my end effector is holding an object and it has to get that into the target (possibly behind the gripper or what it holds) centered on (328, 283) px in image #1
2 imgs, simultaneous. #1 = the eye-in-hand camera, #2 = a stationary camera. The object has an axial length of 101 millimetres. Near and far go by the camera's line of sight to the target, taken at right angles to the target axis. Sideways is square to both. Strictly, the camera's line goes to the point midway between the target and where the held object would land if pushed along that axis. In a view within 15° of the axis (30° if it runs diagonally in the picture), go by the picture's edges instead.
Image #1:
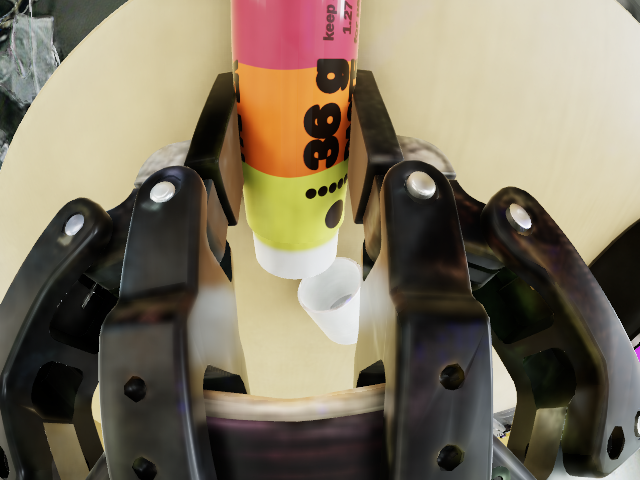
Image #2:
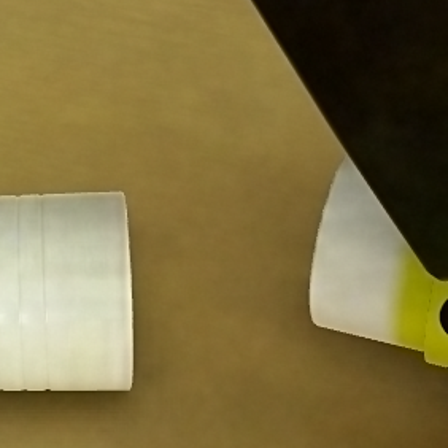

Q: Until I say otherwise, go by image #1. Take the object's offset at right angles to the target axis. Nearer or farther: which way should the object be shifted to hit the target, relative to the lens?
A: Farther
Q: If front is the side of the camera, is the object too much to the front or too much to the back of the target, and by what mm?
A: Too much to the front, 8.3 mm.
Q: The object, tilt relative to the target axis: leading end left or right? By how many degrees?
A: left, 24°
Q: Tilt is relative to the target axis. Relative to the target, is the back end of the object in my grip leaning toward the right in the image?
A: Yes
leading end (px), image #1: [296, 250]
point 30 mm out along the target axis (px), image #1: [295, 231]
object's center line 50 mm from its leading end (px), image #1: [294, 95]
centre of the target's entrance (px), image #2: [126, 290]
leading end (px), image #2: [337, 233]
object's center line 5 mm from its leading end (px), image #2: [374, 241]
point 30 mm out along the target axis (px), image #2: [339, 285]
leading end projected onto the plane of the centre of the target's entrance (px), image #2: [126, 239]
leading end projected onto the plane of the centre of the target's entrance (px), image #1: [330, 299]
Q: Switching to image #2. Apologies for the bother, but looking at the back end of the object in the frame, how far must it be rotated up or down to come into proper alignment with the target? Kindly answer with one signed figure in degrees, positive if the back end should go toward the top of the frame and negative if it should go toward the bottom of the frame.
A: +14°
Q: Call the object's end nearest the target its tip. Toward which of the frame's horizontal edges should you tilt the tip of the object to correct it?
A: Toward the bottom edge
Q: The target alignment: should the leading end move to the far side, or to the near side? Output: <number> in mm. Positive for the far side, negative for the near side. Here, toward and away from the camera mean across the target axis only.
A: 4.9
